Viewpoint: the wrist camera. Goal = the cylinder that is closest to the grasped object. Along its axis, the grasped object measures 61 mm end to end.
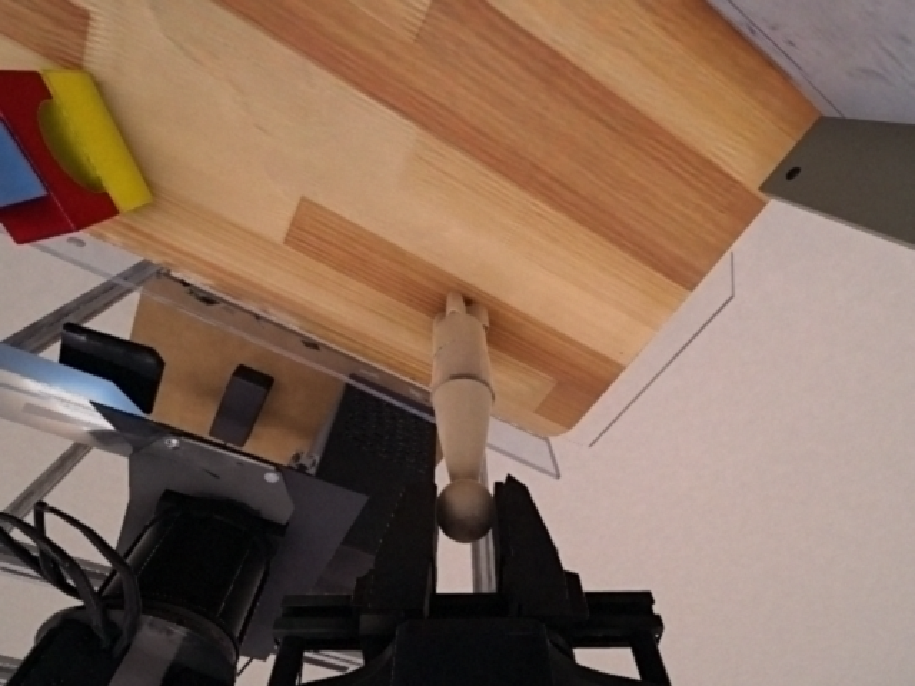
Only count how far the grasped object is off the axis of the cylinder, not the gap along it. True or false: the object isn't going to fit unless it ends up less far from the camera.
False
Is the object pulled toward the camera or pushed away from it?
pulled
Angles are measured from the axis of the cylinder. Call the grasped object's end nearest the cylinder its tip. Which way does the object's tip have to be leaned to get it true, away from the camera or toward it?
Away
